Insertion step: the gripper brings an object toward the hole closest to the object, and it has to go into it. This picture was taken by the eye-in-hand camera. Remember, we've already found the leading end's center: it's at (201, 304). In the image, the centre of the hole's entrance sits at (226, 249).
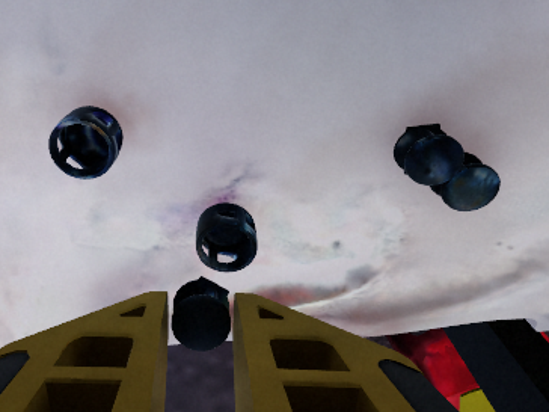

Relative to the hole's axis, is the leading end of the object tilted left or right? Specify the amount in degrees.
Left, 2°
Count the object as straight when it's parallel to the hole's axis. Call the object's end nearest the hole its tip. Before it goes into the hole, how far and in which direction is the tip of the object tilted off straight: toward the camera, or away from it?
13° away from the camera
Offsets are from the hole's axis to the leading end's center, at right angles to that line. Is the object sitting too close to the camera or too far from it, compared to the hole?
Too far
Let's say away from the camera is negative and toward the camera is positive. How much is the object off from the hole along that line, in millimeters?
-4.9 mm
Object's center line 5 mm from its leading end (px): (201, 318)
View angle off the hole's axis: 39°
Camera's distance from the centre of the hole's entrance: 10.7 cm
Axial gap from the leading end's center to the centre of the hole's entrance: 14.0 mm
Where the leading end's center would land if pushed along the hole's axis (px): (202, 263)
